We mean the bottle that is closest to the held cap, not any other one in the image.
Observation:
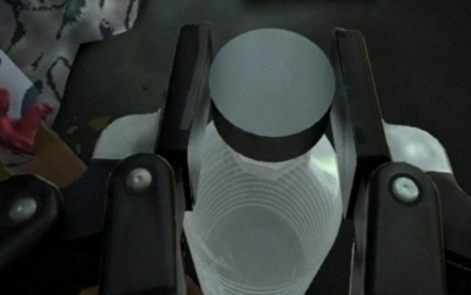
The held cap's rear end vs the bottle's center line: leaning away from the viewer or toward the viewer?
Away
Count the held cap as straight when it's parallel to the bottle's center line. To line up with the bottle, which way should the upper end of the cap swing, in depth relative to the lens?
Toward the lens
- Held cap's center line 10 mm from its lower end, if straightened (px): (272, 86)
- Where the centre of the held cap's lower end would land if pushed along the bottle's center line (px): (266, 138)
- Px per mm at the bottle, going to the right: 3.5
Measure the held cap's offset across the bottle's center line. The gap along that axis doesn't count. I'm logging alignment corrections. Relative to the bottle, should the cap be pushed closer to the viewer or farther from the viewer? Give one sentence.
It should be pushed farther from the viewer.
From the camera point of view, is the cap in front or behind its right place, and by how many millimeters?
In front, 3.8 mm
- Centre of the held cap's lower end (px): (270, 105)
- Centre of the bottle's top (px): (268, 125)
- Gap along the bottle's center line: 21.0 mm
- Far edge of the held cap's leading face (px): (275, 56)
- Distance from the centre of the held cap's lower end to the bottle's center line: 3.8 mm
